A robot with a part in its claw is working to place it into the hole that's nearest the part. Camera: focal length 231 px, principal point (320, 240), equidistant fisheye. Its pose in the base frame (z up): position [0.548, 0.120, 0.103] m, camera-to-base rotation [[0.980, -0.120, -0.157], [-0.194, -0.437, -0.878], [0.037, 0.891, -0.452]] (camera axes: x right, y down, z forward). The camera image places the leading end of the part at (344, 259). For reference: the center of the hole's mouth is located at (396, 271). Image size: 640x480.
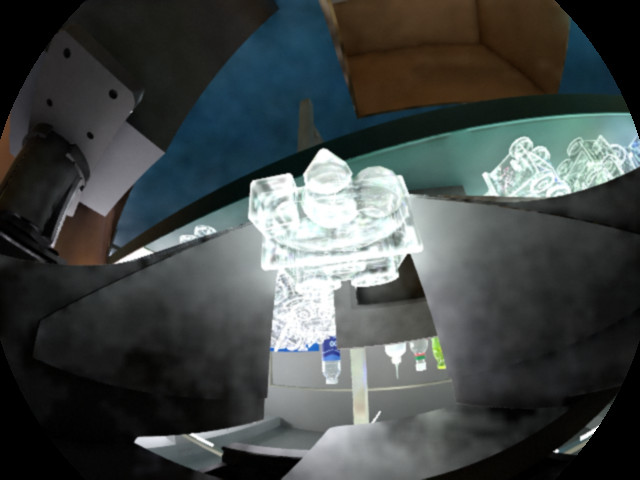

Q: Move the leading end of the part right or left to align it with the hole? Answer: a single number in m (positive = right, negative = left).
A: +0.0300
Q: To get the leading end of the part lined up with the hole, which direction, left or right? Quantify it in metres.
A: right, 0.0300 m
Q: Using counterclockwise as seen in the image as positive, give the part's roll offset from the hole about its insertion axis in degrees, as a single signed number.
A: 2
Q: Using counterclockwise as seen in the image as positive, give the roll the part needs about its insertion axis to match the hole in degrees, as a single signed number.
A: -2
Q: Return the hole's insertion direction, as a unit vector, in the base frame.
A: [0.00, -1.00, 0.00]
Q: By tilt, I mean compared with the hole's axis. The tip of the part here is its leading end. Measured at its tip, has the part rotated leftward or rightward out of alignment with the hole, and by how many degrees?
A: Leftward, 2°
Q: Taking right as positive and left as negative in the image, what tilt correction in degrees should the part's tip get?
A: 2°
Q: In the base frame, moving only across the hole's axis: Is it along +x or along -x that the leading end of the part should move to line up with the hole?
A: +x
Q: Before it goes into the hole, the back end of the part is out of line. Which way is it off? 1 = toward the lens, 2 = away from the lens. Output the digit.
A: 1
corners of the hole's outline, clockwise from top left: (351, 249), (429, 239), (442, 294), (357, 306)
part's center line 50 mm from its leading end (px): (331, 211)
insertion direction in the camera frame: [0.19, 0.44, 0.88]
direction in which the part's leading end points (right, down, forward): [0.17, 0.39, 0.90]
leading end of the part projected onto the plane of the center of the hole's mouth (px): (347, 273)
